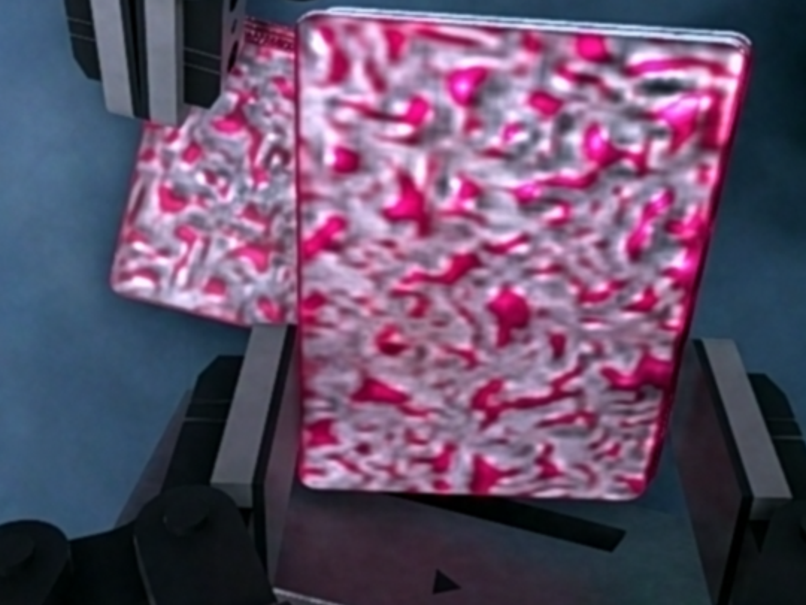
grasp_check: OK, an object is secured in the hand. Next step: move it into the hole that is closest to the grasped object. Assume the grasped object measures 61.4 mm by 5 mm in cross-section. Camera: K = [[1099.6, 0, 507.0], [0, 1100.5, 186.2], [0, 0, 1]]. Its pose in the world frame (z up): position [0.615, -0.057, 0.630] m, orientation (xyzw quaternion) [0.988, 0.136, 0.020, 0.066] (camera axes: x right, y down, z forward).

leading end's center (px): (480, 489)
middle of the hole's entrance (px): (457, 499)
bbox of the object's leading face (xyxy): [310, 473, 645, 504]
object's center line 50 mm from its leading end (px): (506, 260)
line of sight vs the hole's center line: 46 degrees
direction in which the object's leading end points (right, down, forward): [-0.09, 0.83, 0.55]
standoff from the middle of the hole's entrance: 6 mm
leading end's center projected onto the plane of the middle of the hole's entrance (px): (472, 512)
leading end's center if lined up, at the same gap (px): (465, 476)

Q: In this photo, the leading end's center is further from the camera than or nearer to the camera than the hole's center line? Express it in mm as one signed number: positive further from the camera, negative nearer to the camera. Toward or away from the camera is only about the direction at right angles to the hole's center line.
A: -2

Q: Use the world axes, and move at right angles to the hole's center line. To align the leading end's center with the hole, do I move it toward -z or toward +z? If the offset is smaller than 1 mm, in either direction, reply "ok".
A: -z

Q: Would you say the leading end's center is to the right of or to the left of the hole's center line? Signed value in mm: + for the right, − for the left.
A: +3

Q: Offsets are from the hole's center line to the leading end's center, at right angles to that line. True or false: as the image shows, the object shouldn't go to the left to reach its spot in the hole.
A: False

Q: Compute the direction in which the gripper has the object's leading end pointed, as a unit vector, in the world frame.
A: [0.17, -0.89, -0.43]

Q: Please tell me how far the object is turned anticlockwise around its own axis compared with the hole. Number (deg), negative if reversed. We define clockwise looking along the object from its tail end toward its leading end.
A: +7

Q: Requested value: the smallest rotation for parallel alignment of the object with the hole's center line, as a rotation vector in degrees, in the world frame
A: [-5, 3, -9]

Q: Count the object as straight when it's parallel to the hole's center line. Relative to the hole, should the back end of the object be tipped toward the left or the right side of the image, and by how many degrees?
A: Toward the right side, 9 degrees

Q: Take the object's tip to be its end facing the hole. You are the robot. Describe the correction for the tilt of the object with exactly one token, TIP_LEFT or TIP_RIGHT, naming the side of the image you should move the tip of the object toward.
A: TIP_LEFT

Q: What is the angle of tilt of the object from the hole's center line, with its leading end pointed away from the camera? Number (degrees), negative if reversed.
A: +6

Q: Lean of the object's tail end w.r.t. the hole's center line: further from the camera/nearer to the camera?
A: nearer
